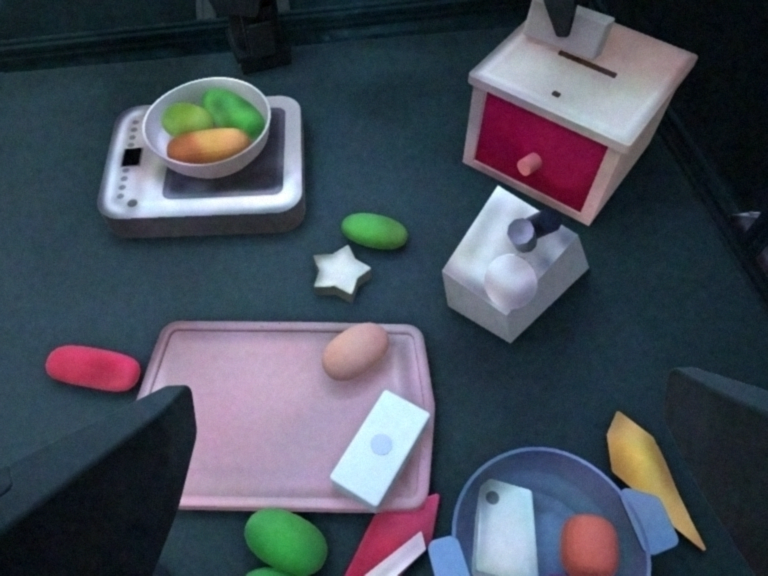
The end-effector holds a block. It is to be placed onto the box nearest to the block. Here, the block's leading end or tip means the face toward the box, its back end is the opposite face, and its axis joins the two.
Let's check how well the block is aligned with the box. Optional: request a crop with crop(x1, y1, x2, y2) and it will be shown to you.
crop(298, 0, 768, 470)
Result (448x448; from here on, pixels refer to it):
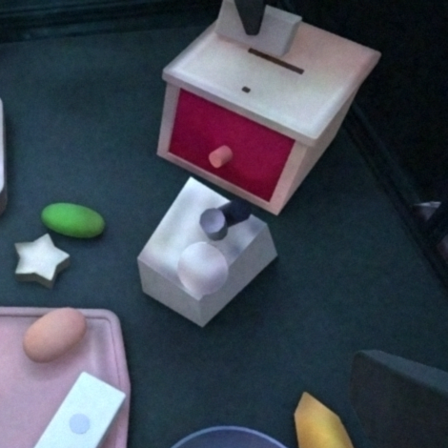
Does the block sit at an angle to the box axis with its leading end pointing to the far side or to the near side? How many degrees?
15 deg to the near side
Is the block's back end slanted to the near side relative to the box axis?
no
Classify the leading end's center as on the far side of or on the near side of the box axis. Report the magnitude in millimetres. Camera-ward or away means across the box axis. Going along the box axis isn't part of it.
17 mm to the far side
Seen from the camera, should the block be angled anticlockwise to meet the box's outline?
No
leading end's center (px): [251, 42]
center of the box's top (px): [273, 61]
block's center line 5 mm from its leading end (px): [252, 36]
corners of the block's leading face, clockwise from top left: [213, 32], [222, 26], [289, 51], [281, 58]
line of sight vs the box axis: 55 deg
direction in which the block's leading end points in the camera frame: [-0.14, 0.72, 0.68]
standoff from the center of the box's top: 4 mm
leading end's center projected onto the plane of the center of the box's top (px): [250, 45]
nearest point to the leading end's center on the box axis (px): [274, 58]
